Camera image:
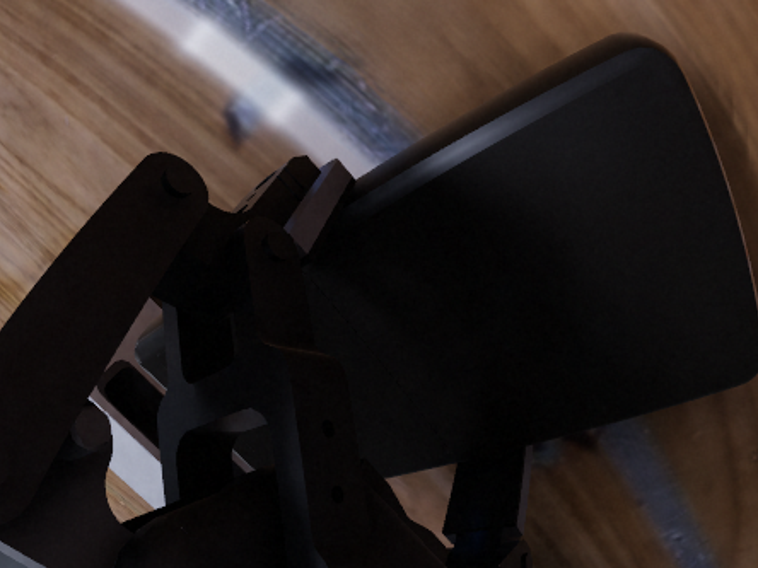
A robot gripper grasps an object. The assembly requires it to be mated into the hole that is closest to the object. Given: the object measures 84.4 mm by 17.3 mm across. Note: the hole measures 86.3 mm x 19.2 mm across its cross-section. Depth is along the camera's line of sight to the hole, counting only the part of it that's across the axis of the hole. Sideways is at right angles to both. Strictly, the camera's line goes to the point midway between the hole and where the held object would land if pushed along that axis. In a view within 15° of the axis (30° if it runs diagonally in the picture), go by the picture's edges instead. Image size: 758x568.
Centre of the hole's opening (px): (194,452)
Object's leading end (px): (217,417)
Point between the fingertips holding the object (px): (427,310)
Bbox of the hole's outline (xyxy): [99, 363, 280, 539]
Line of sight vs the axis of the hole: 37.7°
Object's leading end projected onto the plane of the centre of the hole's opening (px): (187,440)
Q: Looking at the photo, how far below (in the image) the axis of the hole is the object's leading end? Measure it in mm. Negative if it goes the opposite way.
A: -5
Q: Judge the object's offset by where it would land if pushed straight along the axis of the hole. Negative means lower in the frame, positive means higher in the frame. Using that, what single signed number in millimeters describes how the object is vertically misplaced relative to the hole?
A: +5 mm
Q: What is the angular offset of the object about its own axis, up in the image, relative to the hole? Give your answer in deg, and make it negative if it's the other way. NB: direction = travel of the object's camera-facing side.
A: -8.1
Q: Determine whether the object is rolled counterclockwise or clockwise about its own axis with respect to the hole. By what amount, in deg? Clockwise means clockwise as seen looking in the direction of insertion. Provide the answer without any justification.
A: Counterclockwise, 8.1°
